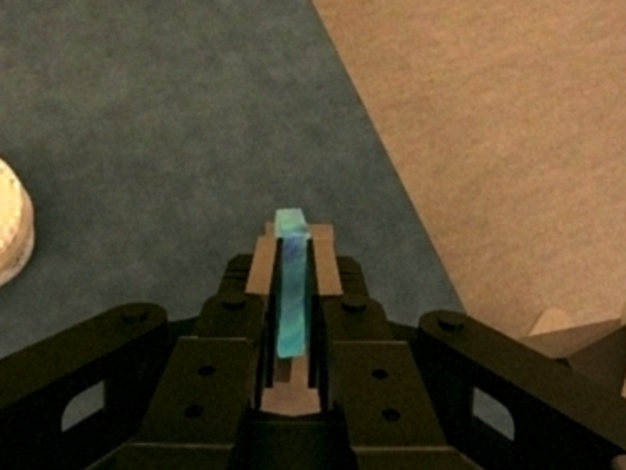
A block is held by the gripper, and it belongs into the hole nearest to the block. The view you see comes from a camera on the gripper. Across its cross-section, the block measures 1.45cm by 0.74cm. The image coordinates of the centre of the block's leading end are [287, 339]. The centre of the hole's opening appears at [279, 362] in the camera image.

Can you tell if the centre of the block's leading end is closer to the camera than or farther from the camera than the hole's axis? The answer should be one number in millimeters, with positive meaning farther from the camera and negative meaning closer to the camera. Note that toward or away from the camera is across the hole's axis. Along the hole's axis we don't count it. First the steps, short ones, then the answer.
Leading end at [287, 339], hole at [279, 362]
Gap along the axis ≈ 14.1 mm
Pushed straight in, it lands at [284, 374]
Its miss has a component of 11.8 px closer to the camera
Scale that way ≈ 2.43 px/mm
Offset = 11.8 / 2.43 = 4.9 mm
=> -4.9

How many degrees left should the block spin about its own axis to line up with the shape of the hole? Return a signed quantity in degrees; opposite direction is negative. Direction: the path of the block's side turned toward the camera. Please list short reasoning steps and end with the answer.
Across its leading end, its midline runs from [275, 341] to [299, 338]
Matched to the hole, that would run from [275, 339] to [299, 340]
So it's rolled about 10° right
=> 10

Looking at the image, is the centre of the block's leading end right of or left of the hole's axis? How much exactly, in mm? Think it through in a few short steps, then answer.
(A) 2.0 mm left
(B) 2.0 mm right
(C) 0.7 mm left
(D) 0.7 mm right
Leading end at [287, 339], hole at [279, 362]
Gap along the axis ≈ 14.1 mm
Pushed straight in, it lands at [284, 374]
Its miss has a component of 6.4 px right
Scale that way ≈ 3.14 px/mm
Offset = 6.4 / 3.14 = 2.0 mm
=> B

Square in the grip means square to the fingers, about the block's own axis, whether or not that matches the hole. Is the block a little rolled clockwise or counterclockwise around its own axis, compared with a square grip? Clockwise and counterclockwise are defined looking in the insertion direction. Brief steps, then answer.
Across its leading end, its midline runs from [275, 341] to [299, 338]
Square in the fingers, that would run from [275, 339] to [299, 340]
So it's rolled about 11° counterclockwise
=> Counterclockwise

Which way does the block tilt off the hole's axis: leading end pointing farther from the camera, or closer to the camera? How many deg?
Closer, 1°
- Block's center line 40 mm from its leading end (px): [292, 227]
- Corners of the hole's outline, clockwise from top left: [266, 343], [293, 344], [293, 382], [263, 381]
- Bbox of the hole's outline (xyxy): [263, 343, 293, 382]
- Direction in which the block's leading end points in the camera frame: [-0.05, 0.92, 0.39]
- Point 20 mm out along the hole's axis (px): [282, 313]
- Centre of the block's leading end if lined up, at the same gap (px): [281, 328]
